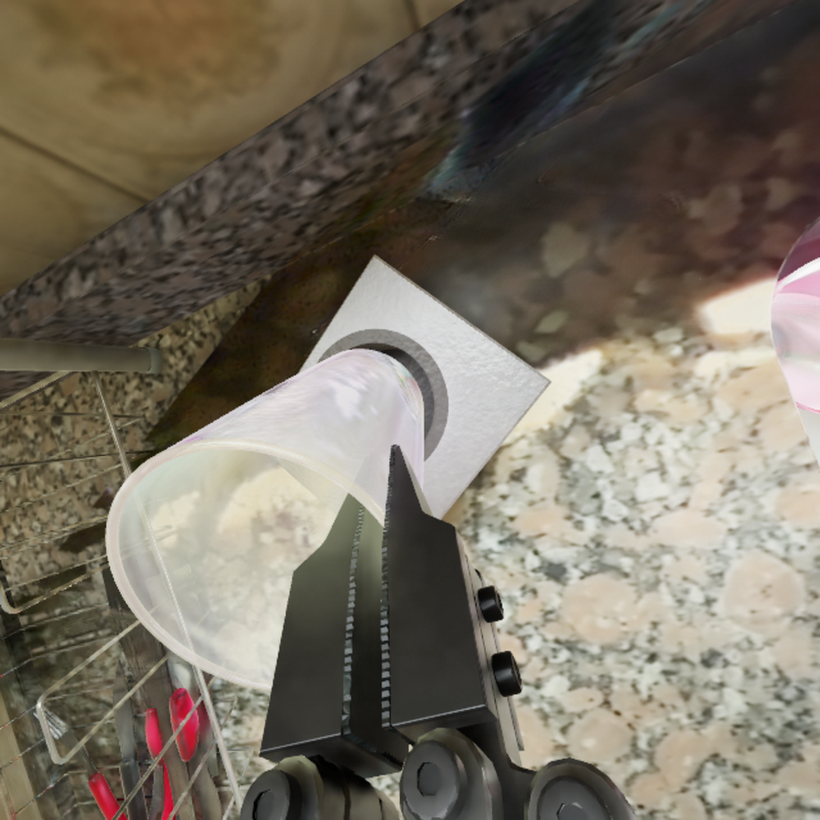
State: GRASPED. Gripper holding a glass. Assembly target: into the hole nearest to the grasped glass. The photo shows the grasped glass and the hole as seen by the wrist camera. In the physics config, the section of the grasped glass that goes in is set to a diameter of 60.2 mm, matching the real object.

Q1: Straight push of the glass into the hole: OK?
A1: No. Tilt the glass's rear end 18 degrees up in the image and 6 degrees away from the camera, pivoting on its leading end. Then guide it straight in.
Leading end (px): (365, 405)
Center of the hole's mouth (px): (373, 405)
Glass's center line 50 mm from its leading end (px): (336, 454)
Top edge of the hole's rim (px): (364, 343)
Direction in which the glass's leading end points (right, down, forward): [0.11, -0.36, 0.93]
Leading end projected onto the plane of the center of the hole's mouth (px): (374, 404)
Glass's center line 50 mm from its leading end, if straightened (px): (313, 413)
